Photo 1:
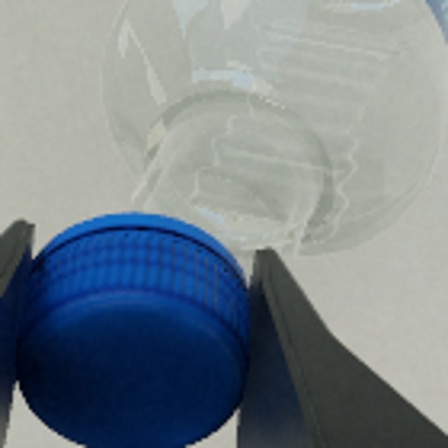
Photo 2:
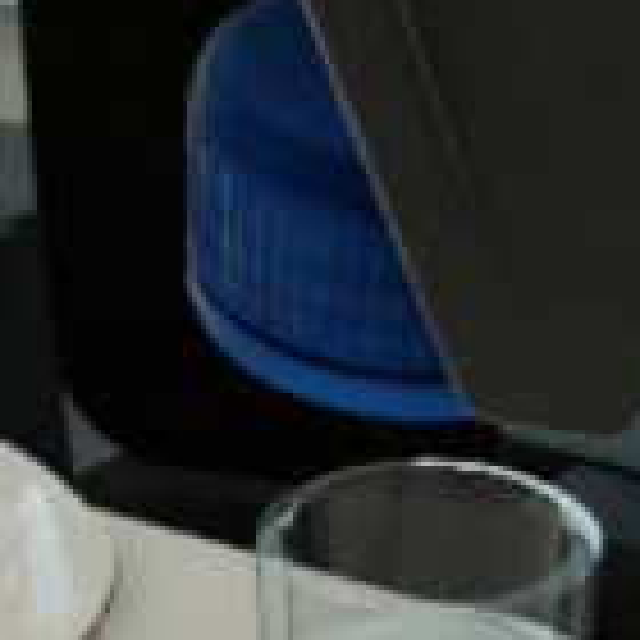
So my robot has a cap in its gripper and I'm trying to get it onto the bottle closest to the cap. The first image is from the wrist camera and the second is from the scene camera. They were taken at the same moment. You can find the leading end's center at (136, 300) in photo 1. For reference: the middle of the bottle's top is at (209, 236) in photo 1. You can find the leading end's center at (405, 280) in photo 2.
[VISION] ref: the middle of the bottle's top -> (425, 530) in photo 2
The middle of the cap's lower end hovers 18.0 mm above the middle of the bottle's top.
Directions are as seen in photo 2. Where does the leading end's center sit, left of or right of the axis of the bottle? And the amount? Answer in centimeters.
0.2 cm left
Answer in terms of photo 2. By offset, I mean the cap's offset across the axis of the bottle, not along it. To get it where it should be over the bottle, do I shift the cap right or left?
right
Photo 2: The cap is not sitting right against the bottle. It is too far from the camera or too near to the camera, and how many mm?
Too far from the camera, by 5 mm.
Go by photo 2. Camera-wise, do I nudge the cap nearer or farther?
nearer
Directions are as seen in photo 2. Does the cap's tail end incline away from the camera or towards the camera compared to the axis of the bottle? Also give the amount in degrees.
16° towards
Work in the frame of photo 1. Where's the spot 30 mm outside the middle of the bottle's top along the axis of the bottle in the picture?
(146, 368)
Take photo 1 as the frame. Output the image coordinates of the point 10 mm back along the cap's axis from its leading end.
(133, 350)
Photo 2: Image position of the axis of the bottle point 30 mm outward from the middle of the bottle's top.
(431, 125)
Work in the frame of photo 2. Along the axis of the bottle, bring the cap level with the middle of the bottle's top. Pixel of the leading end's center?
(404, 498)
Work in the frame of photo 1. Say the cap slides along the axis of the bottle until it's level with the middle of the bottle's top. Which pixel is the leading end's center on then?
(174, 227)
